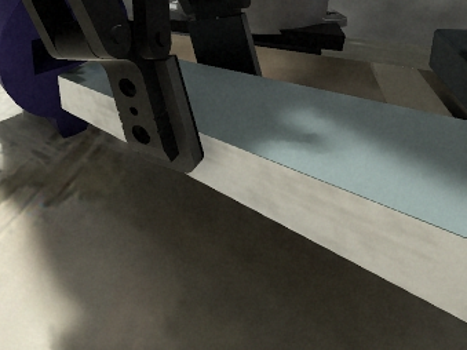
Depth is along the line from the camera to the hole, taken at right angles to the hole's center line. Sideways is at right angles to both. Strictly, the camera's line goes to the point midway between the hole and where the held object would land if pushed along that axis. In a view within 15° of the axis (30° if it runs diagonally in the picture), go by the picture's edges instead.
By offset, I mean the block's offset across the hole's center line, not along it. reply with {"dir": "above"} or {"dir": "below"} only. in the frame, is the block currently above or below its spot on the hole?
{"dir": "below"}
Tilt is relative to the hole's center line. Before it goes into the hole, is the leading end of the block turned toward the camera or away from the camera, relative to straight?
toward
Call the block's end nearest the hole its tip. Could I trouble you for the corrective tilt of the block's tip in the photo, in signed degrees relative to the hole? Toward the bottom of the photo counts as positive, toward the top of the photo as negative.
-10°
